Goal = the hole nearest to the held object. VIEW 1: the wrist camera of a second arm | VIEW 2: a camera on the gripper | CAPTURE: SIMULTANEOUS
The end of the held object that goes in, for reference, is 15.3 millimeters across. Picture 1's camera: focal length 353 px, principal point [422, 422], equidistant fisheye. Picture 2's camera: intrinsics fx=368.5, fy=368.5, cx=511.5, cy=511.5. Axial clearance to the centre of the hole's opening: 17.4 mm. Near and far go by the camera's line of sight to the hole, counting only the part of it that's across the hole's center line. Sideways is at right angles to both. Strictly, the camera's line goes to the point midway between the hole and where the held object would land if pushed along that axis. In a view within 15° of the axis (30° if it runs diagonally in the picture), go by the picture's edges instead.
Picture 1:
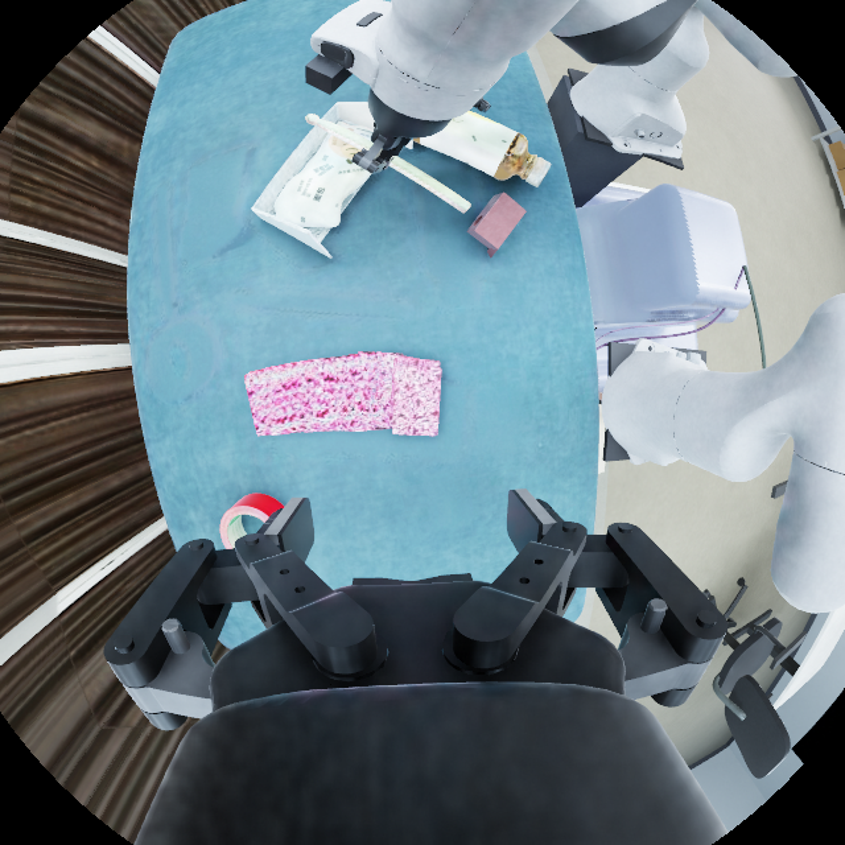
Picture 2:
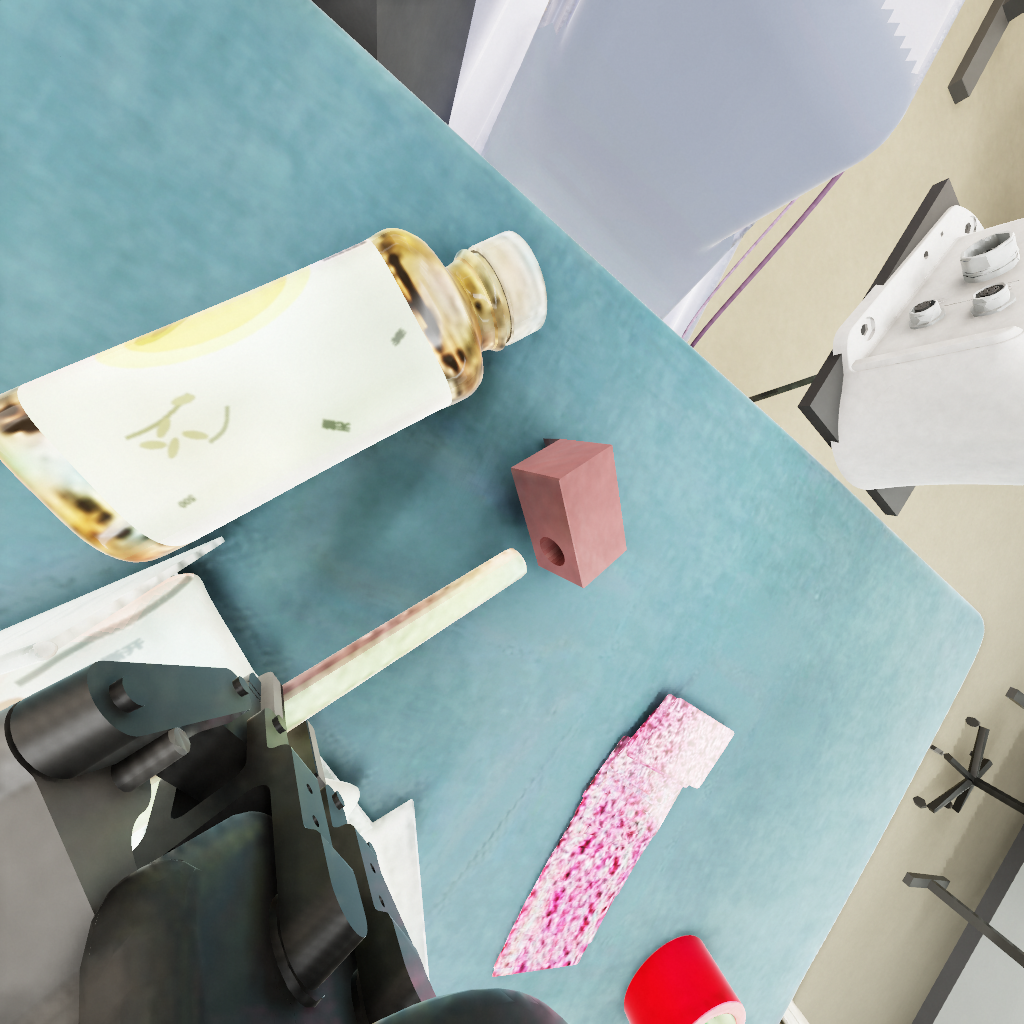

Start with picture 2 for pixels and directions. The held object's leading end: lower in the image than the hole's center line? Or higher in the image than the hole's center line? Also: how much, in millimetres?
6.5 mm higher
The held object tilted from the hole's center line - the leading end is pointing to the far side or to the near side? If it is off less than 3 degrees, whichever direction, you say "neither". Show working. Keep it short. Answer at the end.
If it were straight, the held object would be seen about 66° from end-on
It's seen about 70° from end-on
Its back end leans 70 - 66 = 4° to the far side, so its leading end points to the near side
Answer: Near side
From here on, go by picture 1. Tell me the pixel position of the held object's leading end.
[467, 209]
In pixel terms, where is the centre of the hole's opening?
[477, 220]
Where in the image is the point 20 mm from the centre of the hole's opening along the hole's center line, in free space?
[464, 210]
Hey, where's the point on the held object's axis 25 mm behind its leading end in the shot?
[450, 197]
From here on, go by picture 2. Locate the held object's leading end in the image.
[519, 559]
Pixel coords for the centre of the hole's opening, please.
[551, 551]
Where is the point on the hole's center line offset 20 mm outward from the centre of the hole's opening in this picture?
[523, 573]
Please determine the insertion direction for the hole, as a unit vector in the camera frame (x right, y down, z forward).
[0.74, -0.49, 0.47]
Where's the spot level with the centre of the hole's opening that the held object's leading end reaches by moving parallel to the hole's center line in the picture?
[544, 541]
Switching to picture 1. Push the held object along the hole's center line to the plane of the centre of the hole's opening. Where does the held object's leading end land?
[479, 217]
